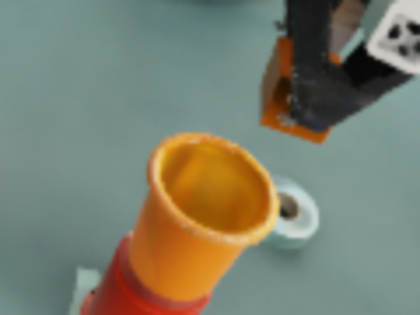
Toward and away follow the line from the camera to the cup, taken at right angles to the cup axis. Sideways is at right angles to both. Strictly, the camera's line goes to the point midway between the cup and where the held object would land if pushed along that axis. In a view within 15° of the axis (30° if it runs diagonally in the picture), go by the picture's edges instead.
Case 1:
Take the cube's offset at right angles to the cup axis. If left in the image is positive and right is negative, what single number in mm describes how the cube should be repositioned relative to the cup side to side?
+12 mm
